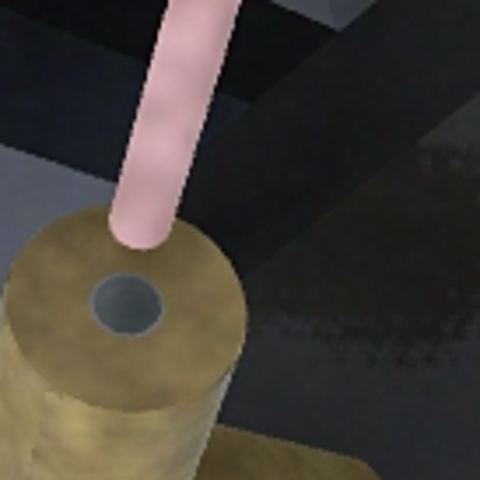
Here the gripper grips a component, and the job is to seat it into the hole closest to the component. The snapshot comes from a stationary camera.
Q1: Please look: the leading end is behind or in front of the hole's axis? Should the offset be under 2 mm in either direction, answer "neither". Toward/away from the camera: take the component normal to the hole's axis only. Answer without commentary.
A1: behind
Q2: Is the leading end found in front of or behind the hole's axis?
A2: behind
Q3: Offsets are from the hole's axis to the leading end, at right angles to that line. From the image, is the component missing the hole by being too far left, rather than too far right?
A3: Yes
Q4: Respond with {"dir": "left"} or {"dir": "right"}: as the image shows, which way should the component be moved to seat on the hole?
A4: {"dir": "right"}
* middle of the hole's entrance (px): (127, 304)
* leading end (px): (139, 223)
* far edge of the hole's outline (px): (135, 277)
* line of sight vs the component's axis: 34°
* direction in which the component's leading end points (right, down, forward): [-0.25, 0.62, 0.75]
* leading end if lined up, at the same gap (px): (143, 247)
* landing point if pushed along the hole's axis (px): (123, 280)
